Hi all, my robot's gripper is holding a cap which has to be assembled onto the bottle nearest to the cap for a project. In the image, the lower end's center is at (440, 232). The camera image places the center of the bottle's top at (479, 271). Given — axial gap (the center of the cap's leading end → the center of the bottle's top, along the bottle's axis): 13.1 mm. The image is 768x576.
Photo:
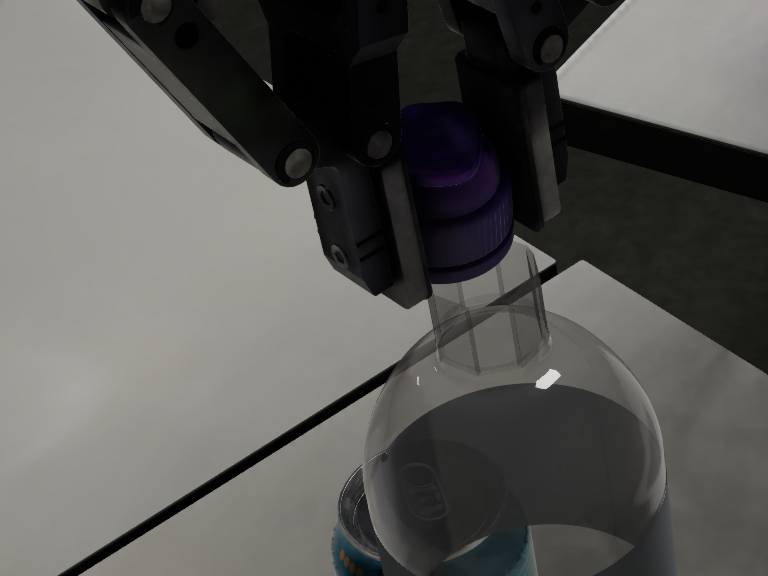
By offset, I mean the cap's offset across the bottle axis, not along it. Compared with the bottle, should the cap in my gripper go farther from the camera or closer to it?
It should go farther from the camera.
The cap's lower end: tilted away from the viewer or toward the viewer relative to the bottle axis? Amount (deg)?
away, 9°
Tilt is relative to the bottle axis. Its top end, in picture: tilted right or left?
right
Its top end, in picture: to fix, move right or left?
left
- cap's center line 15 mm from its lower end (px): (437, 182)
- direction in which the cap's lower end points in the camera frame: [0.05, 0.68, 0.73]
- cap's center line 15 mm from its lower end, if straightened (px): (430, 176)
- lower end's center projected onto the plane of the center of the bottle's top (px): (448, 278)
